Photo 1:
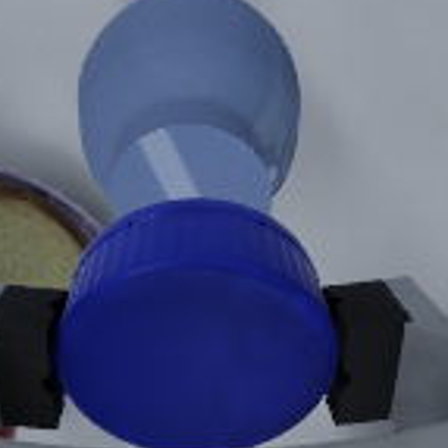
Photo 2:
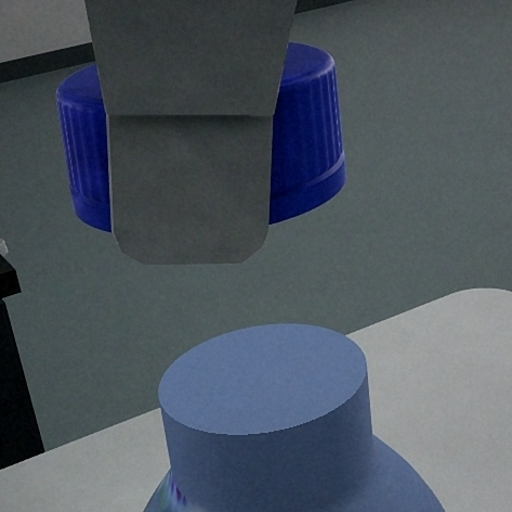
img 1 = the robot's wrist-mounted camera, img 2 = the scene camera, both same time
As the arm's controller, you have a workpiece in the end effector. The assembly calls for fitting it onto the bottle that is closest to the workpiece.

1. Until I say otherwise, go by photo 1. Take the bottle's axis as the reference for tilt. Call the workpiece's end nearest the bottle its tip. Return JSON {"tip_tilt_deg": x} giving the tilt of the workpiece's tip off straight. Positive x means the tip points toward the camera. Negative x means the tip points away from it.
{"tip_tilt_deg": -2}
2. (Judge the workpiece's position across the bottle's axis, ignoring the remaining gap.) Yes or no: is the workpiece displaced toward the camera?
No
